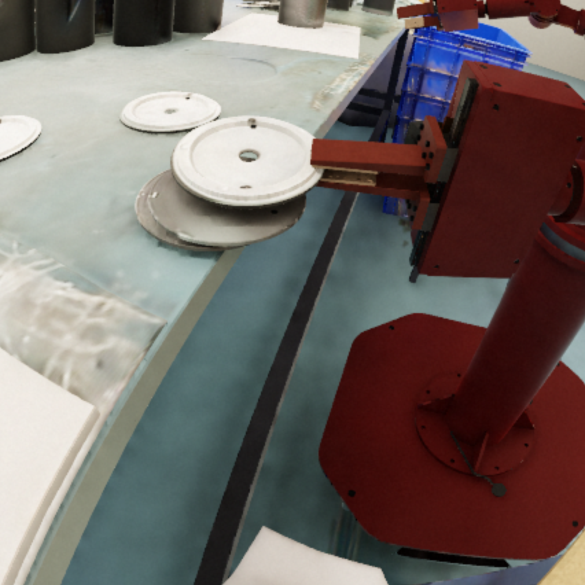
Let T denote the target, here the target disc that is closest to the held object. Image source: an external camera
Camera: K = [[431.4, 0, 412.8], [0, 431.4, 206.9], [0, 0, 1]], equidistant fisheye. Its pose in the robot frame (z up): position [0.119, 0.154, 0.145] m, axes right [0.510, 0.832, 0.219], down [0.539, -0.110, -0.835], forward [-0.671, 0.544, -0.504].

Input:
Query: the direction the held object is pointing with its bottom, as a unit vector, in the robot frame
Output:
[-0.11, 0.06, -0.99]

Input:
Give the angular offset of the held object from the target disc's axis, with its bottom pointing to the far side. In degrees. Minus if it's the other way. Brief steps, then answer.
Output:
If it were straight, the held object would be seen about 63° from end-on
It's seen about 56° from end-on
Its top leans 63 - 56 = 7° to the near side, so its bottom points to the far side
=> 7

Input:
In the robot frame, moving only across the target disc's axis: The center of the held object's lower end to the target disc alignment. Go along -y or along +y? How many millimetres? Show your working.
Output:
Move right ≈ -12.2 mm, along [0.20, 0.98, 0.00]
Move to the far side ≈ -14.4 mm, along [-0.98, 0.20, 0.00]
y: -12.2 × 0.98 + -14.4 × 0.2 = -14.8 mm
=> -y, 14.8 mm

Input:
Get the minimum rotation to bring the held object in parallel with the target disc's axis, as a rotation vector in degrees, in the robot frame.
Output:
[-3, -6, 0]

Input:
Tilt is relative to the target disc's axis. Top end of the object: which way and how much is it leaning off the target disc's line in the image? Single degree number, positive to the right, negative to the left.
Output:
-2°

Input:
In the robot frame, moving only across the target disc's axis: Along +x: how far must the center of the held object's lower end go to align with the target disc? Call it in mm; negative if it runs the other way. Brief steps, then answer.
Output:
Move right ≈ -12.2 mm, along [0.20, 0.98, 0.00]
Move to the far side ≈ -14.4 mm, along [-0.98, 0.20, 0.00]
x: -12.2 × 0.2 + -14.4 × -0.98 = 11.7 mm
=> 11.7

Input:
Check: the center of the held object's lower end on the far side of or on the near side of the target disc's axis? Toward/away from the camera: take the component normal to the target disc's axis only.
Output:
far side

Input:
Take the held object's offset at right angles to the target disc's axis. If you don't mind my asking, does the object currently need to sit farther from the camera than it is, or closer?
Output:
closer

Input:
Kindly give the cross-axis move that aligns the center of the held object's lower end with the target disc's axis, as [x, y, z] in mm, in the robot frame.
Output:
[11.6, -14.9, 0.0]

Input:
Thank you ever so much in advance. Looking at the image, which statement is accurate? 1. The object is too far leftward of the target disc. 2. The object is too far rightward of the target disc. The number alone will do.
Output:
2

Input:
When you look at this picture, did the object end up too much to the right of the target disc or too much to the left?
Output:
right

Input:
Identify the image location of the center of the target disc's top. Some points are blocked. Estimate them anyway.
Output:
(227, 192)

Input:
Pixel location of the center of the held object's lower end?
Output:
(248, 158)

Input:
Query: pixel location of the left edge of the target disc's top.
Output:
(148, 191)

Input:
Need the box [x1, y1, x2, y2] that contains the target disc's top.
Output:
[148, 155, 306, 242]

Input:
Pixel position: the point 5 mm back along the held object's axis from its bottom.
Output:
(248, 151)

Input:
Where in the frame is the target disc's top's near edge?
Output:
(225, 242)

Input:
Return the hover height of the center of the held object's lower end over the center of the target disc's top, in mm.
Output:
14.9 mm

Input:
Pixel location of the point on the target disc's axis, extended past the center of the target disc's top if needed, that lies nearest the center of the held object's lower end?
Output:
(227, 169)

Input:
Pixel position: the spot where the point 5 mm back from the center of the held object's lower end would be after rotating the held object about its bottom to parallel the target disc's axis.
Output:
(248, 150)

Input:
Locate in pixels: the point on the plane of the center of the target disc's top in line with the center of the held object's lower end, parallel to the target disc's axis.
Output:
(247, 179)
